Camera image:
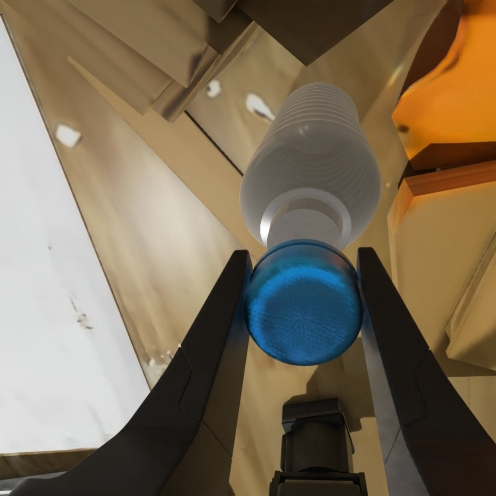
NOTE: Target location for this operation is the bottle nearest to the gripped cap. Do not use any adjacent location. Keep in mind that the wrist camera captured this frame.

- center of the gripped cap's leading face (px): (303, 291)
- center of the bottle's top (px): (303, 242)
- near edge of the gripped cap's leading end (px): (304, 238)
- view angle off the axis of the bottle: 28 degrees
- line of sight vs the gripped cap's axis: 24 degrees
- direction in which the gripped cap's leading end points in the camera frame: [0.12, -0.33, 0.94]
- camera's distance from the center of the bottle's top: 16.8 cm
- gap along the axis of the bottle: 33.8 mm
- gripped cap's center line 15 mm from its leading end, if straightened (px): (303, 322)
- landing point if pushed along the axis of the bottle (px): (304, 237)

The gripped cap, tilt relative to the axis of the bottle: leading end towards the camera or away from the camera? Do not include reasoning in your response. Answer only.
away

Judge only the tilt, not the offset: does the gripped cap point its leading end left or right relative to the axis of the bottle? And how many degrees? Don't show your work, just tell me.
right, 1 degree

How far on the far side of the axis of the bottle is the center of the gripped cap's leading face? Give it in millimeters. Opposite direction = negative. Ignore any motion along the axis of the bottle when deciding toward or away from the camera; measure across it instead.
-1.9

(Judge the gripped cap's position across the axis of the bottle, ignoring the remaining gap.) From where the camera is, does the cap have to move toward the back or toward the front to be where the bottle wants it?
back
